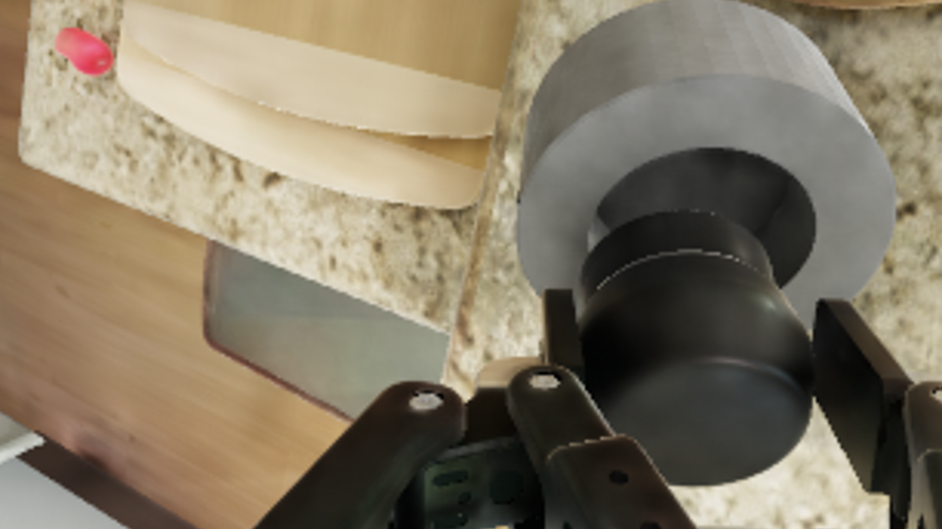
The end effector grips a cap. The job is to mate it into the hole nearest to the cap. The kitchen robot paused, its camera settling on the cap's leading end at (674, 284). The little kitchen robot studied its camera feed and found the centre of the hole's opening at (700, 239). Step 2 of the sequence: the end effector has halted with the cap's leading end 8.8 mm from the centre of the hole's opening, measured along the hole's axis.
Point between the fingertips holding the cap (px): (687, 326)
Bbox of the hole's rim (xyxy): [589, 147, 815, 317]
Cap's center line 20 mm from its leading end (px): (685, 345)
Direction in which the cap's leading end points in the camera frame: [0.04, -0.55, 0.84]
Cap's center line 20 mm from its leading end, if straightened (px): (683, 346)
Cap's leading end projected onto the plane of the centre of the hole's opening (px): (670, 260)
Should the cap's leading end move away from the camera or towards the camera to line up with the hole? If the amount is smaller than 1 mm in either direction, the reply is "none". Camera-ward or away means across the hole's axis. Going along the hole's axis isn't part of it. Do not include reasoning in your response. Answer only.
Towards
